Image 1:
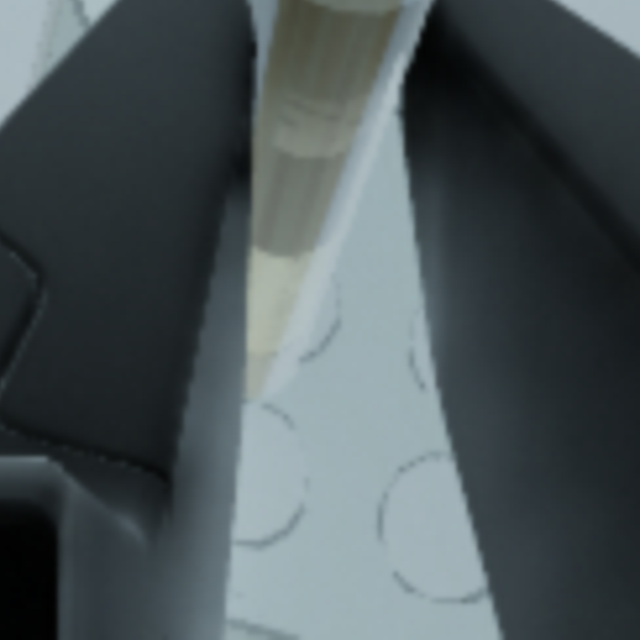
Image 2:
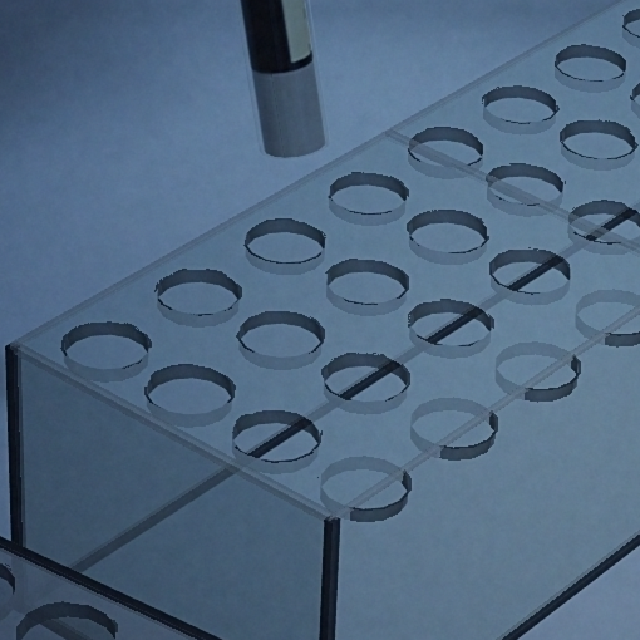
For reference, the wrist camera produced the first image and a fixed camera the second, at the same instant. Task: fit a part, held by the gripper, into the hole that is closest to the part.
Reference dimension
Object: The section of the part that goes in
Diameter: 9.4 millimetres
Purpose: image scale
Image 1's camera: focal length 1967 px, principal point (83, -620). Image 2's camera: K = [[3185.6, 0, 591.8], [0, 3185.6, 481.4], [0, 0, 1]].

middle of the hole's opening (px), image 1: (278, 295)
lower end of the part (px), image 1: (246, 334)
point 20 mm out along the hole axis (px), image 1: (282, 293)
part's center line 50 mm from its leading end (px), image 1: (294, 143)
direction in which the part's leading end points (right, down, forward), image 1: [0.01, 0.61, 0.79]
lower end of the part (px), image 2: (294, 145)
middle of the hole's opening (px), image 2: (280, 334)
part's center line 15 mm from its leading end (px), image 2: (278, 39)
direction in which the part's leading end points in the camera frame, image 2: [0.10, 0.87, 0.48]
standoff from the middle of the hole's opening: 33.6 mm
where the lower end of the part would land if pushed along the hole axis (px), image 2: (290, 352)
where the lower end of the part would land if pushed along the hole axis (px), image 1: (245, 332)

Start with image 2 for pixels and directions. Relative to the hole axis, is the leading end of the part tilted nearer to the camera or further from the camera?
nearer

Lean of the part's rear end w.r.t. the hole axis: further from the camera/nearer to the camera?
further

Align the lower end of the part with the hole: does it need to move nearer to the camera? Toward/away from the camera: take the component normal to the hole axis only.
no

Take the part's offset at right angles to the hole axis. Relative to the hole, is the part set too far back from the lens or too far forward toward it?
Too far forward toward the lens, 4.4 mm.

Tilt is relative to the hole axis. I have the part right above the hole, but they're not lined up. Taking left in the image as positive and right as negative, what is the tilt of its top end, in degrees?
9°

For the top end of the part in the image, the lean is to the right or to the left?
left

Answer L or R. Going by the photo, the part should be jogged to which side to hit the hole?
L

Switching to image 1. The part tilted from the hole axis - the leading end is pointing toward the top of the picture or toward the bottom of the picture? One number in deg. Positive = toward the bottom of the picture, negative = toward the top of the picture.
12

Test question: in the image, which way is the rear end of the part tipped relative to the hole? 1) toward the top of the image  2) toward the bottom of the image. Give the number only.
1
